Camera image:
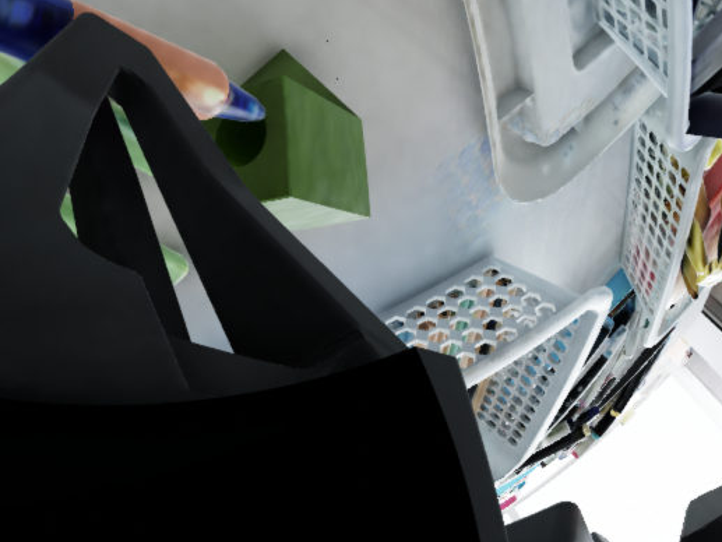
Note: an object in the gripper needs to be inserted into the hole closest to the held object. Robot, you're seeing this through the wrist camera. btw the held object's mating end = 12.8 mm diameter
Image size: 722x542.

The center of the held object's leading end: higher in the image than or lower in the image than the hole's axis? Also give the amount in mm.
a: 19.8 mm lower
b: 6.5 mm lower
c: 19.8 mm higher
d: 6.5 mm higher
d
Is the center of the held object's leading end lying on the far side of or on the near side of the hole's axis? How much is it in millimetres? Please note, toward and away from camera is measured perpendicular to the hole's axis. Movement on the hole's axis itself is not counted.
near side, 5.1 mm
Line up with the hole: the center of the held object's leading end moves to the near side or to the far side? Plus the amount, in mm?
far side, 5.1 mm
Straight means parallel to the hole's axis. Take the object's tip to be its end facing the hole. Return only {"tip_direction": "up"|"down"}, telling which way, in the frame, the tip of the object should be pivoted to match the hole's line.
{"tip_direction": "down"}
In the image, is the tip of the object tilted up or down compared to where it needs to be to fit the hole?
up
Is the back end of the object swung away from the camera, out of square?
Yes
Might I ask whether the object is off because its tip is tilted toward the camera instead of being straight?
Yes
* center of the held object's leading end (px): (260, 113)
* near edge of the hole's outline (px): (263, 146)
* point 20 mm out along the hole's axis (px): (184, 114)
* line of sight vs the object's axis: 44°
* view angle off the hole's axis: 39°
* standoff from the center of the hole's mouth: 2.8 mm
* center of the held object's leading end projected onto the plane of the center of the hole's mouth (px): (267, 116)
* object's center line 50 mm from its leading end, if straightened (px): (89, 35)
